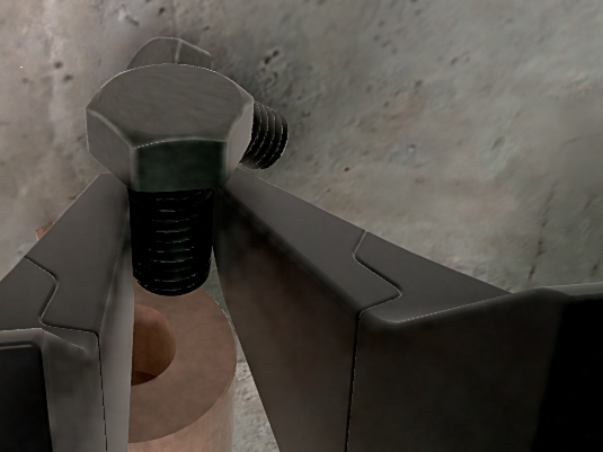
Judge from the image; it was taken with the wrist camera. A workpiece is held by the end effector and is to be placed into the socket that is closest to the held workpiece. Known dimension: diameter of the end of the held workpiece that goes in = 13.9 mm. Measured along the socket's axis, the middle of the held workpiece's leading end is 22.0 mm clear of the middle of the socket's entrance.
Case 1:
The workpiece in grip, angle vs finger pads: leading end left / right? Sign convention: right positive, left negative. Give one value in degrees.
0

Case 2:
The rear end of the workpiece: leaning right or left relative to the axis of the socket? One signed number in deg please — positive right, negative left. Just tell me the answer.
1

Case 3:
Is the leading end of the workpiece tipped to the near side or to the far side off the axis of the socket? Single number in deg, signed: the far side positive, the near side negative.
1

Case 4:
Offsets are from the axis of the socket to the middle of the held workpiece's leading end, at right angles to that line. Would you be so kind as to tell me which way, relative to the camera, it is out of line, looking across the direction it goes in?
Toward the camera

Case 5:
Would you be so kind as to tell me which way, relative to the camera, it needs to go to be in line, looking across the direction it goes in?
Away from the camera

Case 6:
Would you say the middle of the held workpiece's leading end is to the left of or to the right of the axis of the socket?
right

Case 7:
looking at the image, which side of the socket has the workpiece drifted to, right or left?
right
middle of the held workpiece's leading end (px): [171, 269]
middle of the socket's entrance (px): [125, 342]
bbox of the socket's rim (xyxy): [75, 303, 177, 386]
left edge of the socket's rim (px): [74, 343]
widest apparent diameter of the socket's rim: 102 px
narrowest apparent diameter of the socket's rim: 83 px
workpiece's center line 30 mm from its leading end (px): [171, 118]
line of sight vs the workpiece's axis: 45°
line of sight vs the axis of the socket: 41°
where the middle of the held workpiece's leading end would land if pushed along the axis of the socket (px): [172, 358]
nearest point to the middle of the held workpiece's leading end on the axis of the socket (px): [120, 254]
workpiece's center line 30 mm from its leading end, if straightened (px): [168, 117]
